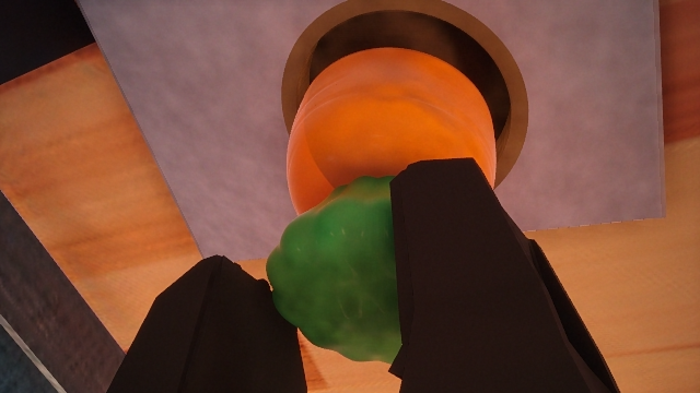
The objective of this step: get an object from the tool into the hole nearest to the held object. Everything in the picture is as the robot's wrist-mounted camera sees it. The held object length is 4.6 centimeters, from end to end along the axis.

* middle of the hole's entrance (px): [397, 118]
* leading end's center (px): [392, 136]
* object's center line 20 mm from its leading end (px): [383, 200]
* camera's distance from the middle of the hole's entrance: 12.1 cm
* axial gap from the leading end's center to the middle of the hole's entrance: 3.3 mm
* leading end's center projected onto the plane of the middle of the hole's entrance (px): [395, 128]

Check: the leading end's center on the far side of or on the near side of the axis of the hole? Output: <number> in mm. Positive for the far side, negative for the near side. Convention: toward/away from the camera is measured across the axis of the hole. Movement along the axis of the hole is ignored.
2.3

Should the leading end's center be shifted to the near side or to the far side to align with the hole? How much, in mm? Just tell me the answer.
near side, 2.3 mm

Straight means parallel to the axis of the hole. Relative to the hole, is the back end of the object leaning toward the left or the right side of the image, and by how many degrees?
Toward the right side, 5 degrees

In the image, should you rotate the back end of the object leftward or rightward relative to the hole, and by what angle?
Leftward, 5°

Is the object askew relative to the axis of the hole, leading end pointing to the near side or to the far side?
near side

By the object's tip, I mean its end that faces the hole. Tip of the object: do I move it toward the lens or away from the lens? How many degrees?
Away from the lens, 4°
